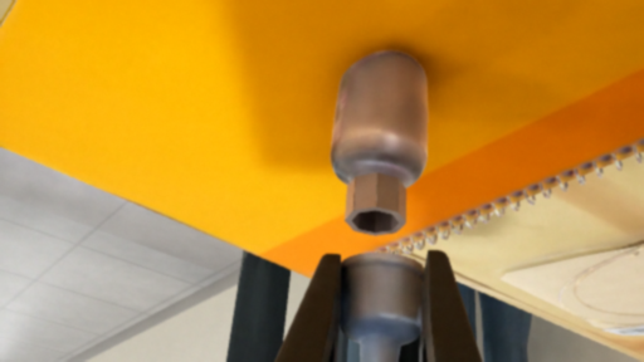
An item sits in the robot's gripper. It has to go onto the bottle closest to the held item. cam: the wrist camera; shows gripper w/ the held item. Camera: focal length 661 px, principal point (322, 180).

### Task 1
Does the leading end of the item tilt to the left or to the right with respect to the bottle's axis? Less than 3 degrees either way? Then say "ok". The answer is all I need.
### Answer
ok
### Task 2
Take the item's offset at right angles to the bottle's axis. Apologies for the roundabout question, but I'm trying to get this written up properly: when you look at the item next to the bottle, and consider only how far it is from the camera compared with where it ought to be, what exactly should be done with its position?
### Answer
Move it farther from the camera
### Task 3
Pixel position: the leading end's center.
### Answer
(381, 269)
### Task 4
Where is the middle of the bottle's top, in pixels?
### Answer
(375, 222)
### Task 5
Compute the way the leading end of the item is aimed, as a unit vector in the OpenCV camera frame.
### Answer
[0.08, -0.85, 0.52]
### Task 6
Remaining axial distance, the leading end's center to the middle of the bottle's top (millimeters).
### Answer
12 mm
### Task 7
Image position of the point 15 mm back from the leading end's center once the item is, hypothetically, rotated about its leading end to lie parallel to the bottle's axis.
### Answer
(379, 343)
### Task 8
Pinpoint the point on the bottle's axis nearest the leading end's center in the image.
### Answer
(373, 274)
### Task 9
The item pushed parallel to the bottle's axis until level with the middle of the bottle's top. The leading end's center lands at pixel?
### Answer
(383, 216)
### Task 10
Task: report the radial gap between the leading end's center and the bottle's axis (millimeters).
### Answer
3 mm
